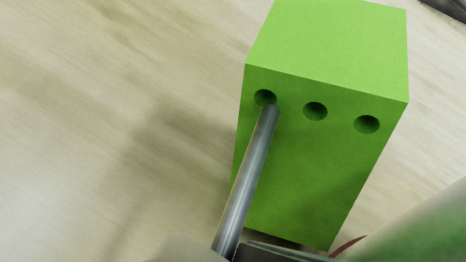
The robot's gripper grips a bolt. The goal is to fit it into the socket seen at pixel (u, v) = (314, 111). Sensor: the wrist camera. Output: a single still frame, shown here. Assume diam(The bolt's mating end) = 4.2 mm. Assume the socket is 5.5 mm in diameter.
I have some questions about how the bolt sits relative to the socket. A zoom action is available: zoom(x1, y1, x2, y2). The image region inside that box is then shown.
zoom(180, 60, 350, 230)
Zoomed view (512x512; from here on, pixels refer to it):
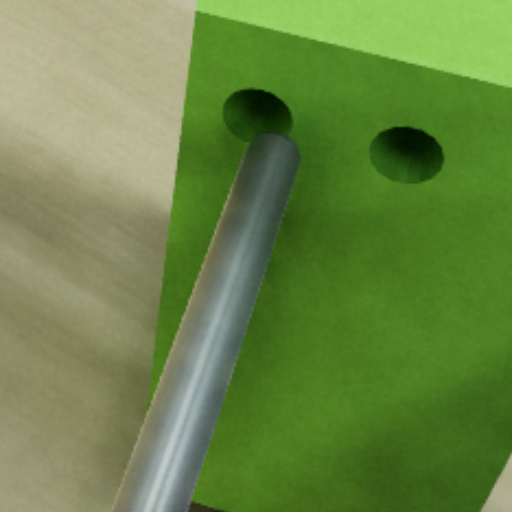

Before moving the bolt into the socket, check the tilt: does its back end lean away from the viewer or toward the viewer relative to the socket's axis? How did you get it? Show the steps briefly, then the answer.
If it were straight, the bolt would be seen about 42° from end-on
It's seen about 45° from end-on
Its back end leans 45 - 42 = 3° away from the viewer, so its leading end points toward the viewer
Final answer: away

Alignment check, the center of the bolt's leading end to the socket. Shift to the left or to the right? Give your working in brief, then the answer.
Leading end at (276, 146), socket at (406, 155)
Gap along the axis ≈ 1.1 mm
Pushed straight in, it lands at (279, 137)
Its miss has a component of 126.5 px to the left
Scale that way ≈ 13.3 px/mm
Offset = 126.5 / 13.3 = 9.5 mm
Final answer: right

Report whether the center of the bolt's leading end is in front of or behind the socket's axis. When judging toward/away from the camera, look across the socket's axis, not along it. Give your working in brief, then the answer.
Leading end at (276, 146), socket at (406, 155)
Gap along the axis ≈ 1.1 mm
Pushed straight in, it lands at (279, 137)
Its miss has a component of 15.1 px away from the viewer
Scale that way ≈ 10.01 px/mm
Offset = 15.1 / 10.01 = 1.5 mm
Final answer: behind

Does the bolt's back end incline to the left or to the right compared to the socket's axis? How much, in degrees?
0 degrees

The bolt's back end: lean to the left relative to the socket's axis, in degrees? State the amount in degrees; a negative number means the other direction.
0
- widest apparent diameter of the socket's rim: 76 px
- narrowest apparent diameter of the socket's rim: 56 px
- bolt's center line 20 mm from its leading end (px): (204, 352)
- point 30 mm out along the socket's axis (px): (331, 489)
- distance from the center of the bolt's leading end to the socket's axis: 9.6 mm
